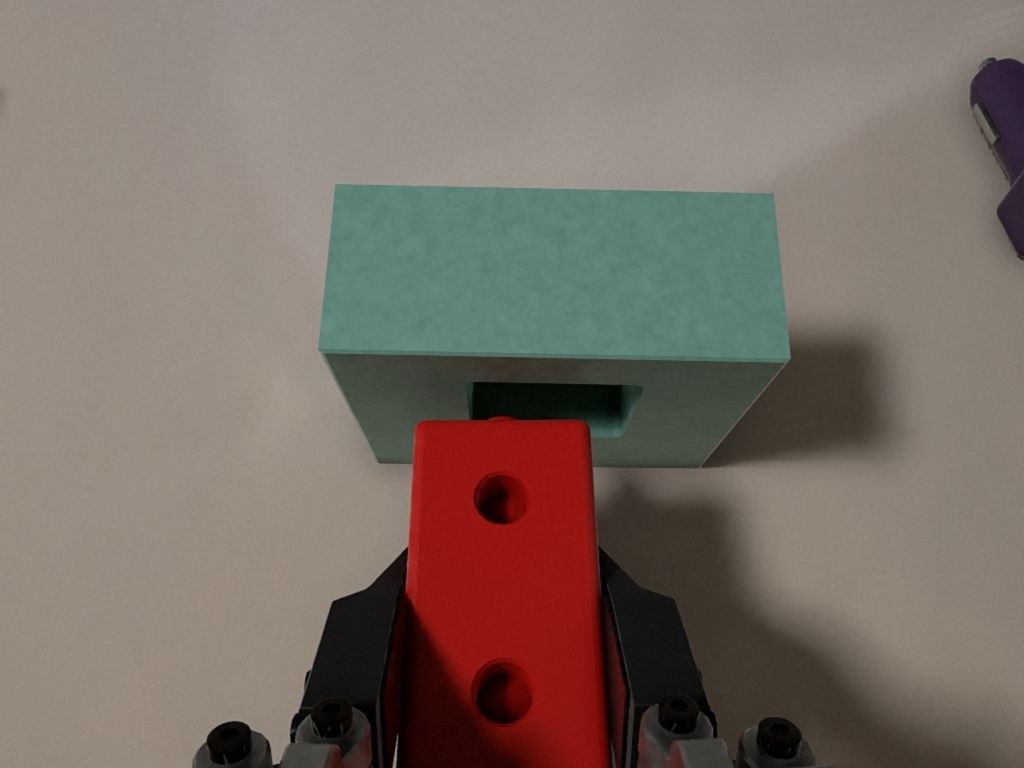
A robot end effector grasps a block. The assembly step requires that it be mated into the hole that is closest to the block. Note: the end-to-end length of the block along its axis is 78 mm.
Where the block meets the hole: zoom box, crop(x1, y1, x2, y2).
crop(230, 188, 810, 768)
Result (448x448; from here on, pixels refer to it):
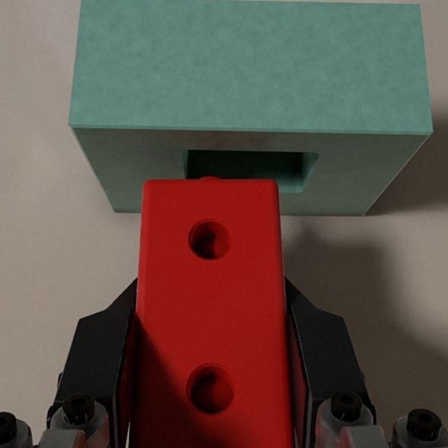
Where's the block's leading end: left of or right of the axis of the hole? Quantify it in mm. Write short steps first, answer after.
Leading end at (210, 180), hole at (247, 173)
Gap along the axis ≈ 3.6 mm
Pushed straight in, it lands at (210, 168)
Its miss has a component of 37.1 px left
Scale that way ≈ 3.45 px/mm
Offset = 37.1 / 3.45 = 10.8 mm
Answer: 10.8 mm left
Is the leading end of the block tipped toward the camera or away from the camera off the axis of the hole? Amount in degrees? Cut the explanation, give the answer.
11 deg away
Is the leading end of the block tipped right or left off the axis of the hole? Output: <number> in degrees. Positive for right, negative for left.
-2
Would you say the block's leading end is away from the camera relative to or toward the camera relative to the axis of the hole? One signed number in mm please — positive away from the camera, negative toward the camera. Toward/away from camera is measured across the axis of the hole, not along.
-3.4
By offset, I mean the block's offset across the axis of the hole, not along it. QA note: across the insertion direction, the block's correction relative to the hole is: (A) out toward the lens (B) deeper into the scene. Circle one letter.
B
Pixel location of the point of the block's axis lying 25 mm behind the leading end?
(210, 263)
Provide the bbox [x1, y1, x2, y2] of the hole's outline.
[181, 149, 320, 192]
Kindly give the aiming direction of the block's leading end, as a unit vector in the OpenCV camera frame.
[-0.01, -0.85, 0.52]
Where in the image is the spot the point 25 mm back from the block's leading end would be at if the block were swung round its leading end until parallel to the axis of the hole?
(208, 268)
